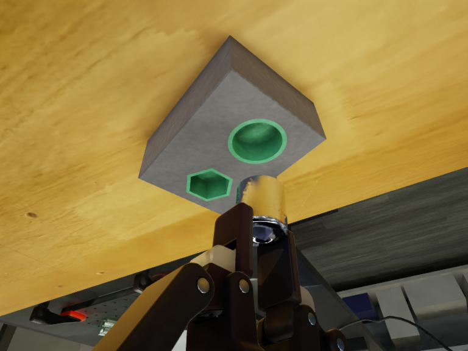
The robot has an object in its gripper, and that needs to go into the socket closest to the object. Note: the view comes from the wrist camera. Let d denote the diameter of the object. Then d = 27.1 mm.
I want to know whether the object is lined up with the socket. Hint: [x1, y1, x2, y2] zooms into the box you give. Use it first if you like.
[170, 80, 330, 240]
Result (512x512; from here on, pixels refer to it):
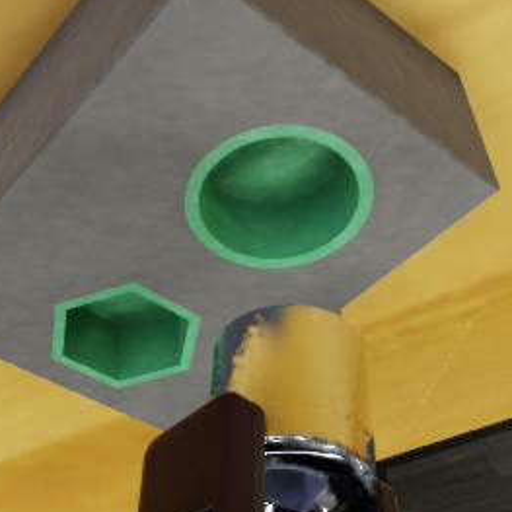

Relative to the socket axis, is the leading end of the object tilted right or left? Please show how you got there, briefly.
Leading end at (291, 355)
20 mm back along its center line: (289, 450)
If it were straight, that would be at (302, 451)
The difference has a component of 12.7 px left
At about 6.23 px/mm, that's 12.7 / 6.23 = 2.0 mm
Its tail end leans asin(2.0 / 20) = 6° that way, so its leading end points right
Answer: Right

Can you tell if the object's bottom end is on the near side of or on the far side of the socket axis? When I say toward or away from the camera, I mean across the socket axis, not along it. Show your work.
Leading end at (291, 355), socket at (278, 201)
Gap along the axis ≈ 32.4 mm
Pushed straight in, it lands at (276, 229)
Its miss has a component of 27.4 px to the far side
Scale that way ≈ 3.8 px/mm
Offset = 27.4 / 3.8 = 7.2 mm
Answer: Far side

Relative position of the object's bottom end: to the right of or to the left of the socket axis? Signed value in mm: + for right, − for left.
-1.0

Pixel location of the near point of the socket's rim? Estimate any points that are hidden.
(271, 137)

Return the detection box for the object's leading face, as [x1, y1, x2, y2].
[214, 302, 369, 402]

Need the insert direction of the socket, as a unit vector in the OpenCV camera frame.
[-0.03, -0.73, 0.68]

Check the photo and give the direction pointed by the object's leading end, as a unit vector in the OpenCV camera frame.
[0.08, -0.73, 0.68]

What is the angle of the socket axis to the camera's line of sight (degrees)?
42°

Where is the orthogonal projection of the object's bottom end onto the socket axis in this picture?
(293, 328)
